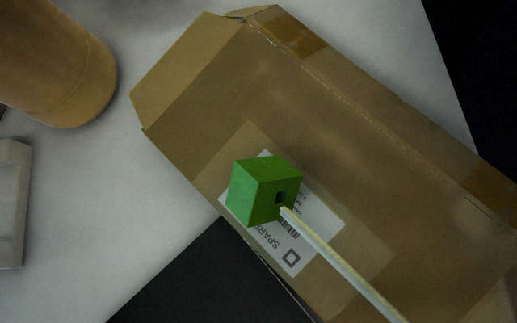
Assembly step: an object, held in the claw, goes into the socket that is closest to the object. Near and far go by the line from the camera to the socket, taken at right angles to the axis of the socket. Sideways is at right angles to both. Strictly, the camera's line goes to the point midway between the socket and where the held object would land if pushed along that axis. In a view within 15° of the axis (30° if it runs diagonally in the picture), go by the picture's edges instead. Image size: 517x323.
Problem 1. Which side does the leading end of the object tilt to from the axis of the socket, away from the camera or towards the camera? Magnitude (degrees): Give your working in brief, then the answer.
If it were straight, the object would be seen about 56° from end-on
It's seen about 49° from end-on
Its back end leans 56 - 49 = 7° towards the camera, so its leading end points away from the camera
So: away, 7°
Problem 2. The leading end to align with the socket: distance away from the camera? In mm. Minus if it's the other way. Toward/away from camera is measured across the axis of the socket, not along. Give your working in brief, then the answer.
Leading end at [282, 209], socket at [280, 197]
Gap along the axis ≈ 8.1 mm
Pushed straight in, it lands at [273, 201]
Its miss has a component of 2.2 px towards the camera
Scale that way ≈ 1.03 px/mm
Offset = 2.2 / 1.03 = 2.1 mm
So: 2.1
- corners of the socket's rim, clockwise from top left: [277, 191], [287, 189], [284, 202], [273, 204]
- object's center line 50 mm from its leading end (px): [341, 266]
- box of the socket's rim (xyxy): [273, 189, 287, 204]
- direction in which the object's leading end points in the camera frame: [-0.50, -0.43, 0.75]
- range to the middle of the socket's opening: 22.7 cm
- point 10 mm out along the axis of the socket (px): [291, 206]
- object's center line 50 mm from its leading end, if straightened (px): [346, 270]
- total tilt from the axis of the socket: 7°
